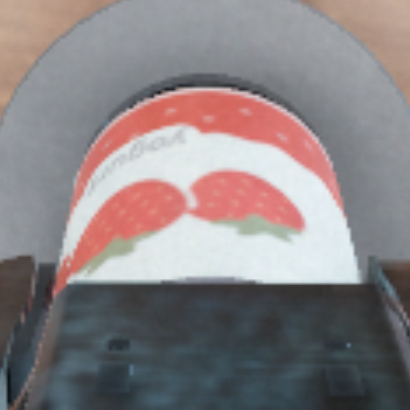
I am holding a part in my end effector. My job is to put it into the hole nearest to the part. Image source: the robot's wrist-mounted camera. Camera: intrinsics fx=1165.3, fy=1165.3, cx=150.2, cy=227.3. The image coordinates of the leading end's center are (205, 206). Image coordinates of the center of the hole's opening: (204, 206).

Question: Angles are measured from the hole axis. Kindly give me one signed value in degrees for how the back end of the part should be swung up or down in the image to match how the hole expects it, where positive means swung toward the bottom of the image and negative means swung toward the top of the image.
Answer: -29°
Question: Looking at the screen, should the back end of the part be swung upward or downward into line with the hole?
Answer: upward
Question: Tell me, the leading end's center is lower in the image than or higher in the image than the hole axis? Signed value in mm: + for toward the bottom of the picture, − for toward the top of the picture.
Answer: 0.1
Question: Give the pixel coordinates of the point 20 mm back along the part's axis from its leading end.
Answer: (206, 268)
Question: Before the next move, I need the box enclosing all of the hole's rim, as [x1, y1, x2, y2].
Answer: [72, 73, 338, 339]
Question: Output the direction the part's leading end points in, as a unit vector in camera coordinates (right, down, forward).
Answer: [0.03, -0.49, 0.87]
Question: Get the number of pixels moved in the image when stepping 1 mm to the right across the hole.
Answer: 5.6
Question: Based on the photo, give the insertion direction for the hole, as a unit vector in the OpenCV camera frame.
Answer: [0.06, -0.01, 1.00]
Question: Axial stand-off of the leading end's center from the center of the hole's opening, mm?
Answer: Hard to tell from nearly end-on: roughly 3 to 25 mm. A look from the side would help.
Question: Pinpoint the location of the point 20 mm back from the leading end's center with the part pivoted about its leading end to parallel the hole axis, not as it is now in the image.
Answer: (203, 206)
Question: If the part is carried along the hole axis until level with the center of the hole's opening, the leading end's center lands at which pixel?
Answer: (206, 207)
